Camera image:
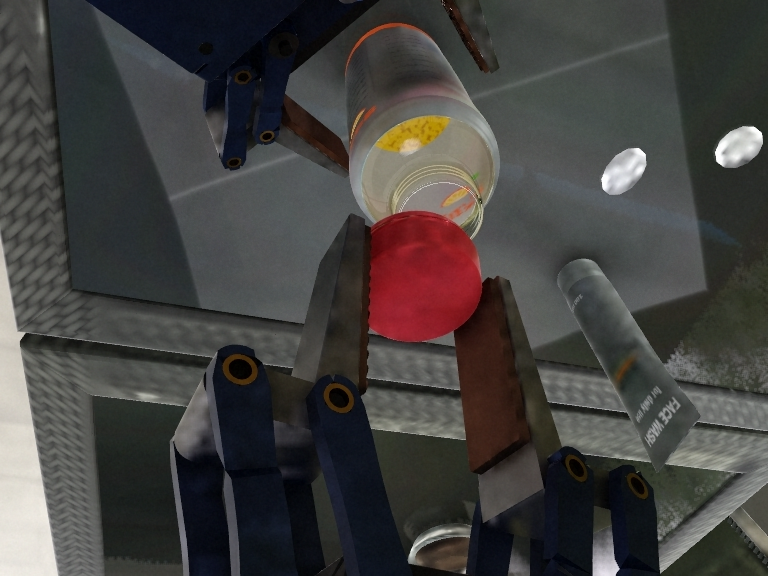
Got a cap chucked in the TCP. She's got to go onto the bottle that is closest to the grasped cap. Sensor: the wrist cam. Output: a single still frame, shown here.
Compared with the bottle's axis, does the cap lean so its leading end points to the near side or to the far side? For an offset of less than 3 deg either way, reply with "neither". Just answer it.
neither
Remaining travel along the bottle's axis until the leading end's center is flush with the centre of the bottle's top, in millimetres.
20.5 mm
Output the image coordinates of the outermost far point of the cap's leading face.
x=424, y=304
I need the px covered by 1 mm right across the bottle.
3.0
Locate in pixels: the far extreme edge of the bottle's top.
x=448, y=254
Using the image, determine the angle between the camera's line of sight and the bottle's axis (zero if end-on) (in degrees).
32
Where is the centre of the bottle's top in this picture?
x=439, y=219
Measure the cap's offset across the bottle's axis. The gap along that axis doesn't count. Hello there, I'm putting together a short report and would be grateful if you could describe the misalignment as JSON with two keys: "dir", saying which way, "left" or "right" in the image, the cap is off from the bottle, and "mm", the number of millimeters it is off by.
{"dir": "left", "mm": 12.0}
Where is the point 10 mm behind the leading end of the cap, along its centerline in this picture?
x=415, y=280
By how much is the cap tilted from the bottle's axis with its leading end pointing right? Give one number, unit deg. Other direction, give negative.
1
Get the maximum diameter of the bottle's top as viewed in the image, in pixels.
88
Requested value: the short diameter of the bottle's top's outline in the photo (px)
74
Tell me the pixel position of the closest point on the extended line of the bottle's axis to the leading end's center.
x=450, y=253
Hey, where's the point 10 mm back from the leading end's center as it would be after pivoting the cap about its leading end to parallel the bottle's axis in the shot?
x=415, y=279
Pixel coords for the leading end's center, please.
x=411, y=260
